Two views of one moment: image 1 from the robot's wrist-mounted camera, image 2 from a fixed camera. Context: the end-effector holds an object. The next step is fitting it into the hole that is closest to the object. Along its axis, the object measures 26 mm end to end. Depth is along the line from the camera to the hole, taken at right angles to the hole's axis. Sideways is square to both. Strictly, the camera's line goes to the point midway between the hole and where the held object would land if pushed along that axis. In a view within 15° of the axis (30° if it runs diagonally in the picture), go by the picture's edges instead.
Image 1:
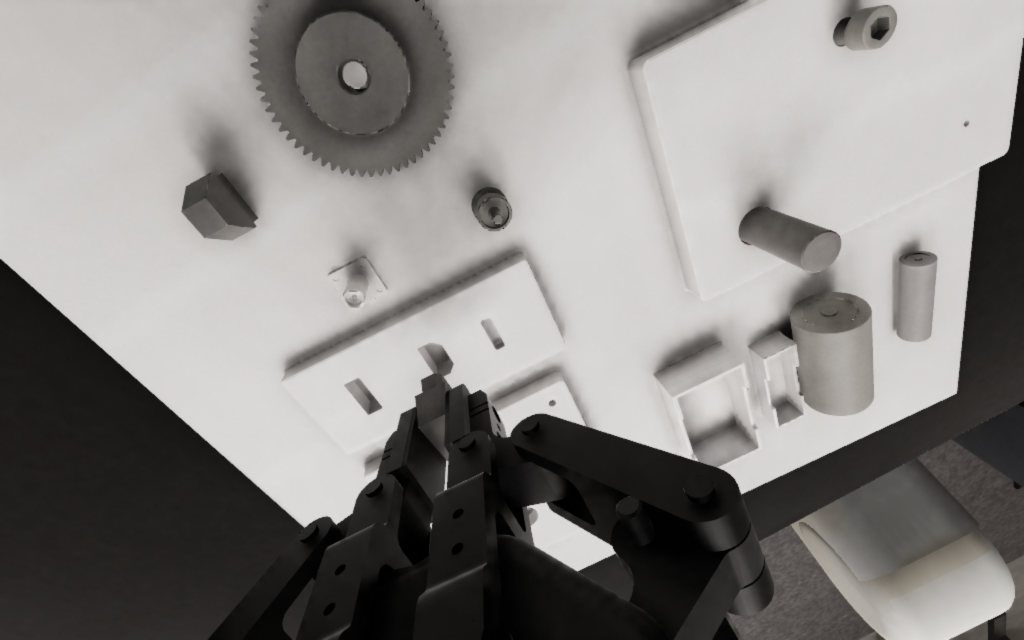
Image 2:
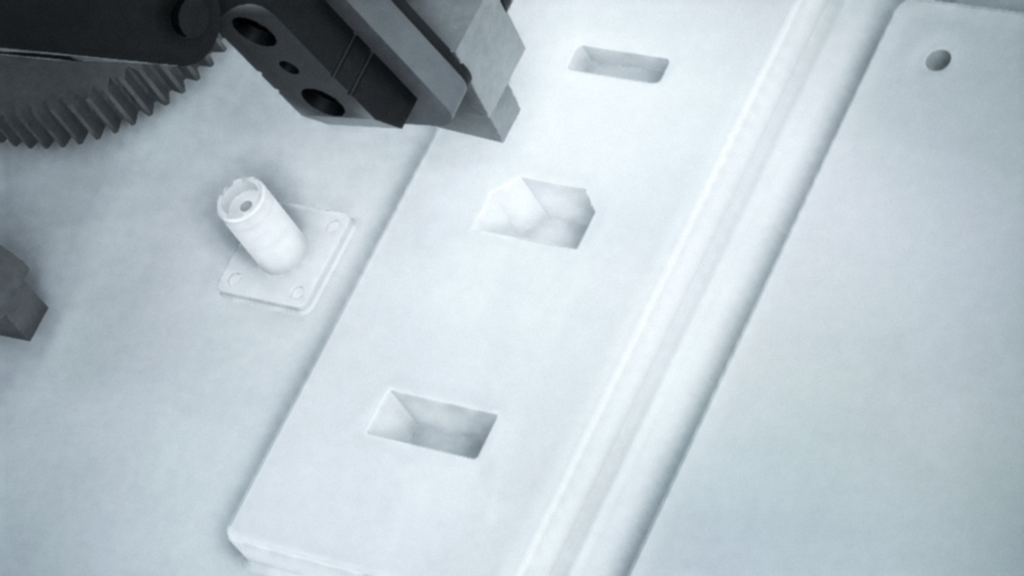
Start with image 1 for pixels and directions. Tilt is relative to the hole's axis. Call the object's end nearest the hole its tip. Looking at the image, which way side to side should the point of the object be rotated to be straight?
Right

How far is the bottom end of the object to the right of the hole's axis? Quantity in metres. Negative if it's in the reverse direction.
+0.0002

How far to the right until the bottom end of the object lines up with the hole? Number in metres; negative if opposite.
-0.0002

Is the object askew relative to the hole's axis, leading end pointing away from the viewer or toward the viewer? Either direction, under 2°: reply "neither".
Toward

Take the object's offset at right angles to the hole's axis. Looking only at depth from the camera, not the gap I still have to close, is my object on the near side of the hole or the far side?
It's on the near side.

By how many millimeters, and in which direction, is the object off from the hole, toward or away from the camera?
1.7 mm toward the camera
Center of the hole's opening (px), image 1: [437, 359]
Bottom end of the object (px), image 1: [440, 388]
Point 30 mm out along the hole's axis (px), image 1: [440, 400]
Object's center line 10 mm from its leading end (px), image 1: [443, 406]
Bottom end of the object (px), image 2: [465, 108]
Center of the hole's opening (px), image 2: [537, 210]
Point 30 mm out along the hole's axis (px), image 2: [455, 92]
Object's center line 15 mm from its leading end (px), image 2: [432, 47]
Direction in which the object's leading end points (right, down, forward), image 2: [0.29, 0.52, 0.80]
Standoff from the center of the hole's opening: 0.0247 m
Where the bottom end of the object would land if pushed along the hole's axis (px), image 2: [531, 204]
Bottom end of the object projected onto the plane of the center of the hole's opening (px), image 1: [437, 356]

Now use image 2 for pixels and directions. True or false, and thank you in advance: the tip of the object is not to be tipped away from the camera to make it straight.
True
